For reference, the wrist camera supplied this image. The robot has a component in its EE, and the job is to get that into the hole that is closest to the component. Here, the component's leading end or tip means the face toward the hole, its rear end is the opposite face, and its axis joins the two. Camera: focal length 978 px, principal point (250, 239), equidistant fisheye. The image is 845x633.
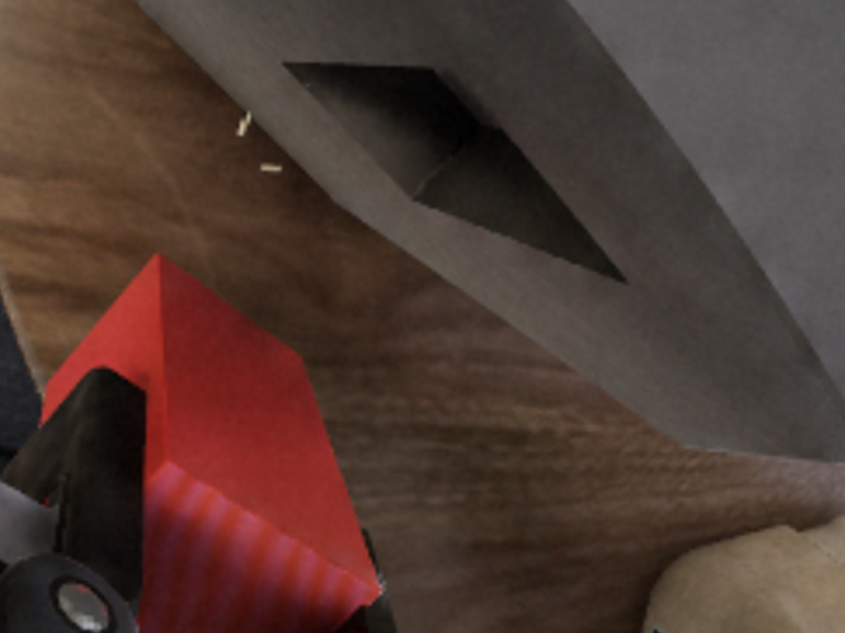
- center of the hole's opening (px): (426, 152)
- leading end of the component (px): (252, 395)
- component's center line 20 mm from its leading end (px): (156, 498)
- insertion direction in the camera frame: [0.69, -0.73, 0.03]
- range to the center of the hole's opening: 12.6 cm
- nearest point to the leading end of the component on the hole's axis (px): (223, 368)
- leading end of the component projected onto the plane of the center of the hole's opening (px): (453, 180)
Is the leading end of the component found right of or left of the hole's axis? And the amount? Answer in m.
right, 0.0050 m
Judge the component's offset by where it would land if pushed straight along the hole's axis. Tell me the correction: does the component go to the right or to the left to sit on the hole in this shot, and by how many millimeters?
To the left, 5.0 millimeters
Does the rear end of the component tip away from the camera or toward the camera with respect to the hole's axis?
away
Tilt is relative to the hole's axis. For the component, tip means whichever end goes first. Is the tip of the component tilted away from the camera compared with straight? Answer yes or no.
no
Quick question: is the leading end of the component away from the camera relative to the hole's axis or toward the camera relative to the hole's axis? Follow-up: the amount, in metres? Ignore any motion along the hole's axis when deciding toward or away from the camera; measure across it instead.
away, 0.0014 m
